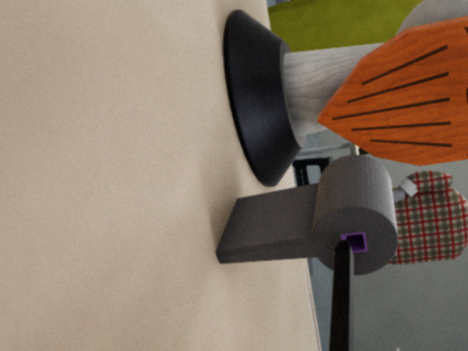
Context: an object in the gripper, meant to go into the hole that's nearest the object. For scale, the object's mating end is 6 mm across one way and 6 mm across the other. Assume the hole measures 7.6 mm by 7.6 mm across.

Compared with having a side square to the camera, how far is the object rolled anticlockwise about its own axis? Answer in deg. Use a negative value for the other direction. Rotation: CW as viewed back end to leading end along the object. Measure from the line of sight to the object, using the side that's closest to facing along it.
16.4

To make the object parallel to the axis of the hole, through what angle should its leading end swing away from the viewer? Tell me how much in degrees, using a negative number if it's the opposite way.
1.5

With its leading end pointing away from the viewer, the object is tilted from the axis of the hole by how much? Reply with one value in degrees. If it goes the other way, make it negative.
-1.5

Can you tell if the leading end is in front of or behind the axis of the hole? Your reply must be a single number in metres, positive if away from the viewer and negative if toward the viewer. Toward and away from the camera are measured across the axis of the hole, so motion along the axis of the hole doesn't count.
-0.0016
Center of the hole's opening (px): (354, 242)
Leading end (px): (344, 242)
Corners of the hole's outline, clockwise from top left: (343, 236), (362, 233), (365, 249), (346, 251)
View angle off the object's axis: 38.0 degrees
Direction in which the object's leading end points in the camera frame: [0.10, -0.59, 0.80]
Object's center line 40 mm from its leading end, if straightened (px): (342, 318)
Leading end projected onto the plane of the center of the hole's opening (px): (344, 239)
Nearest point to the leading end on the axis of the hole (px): (354, 246)
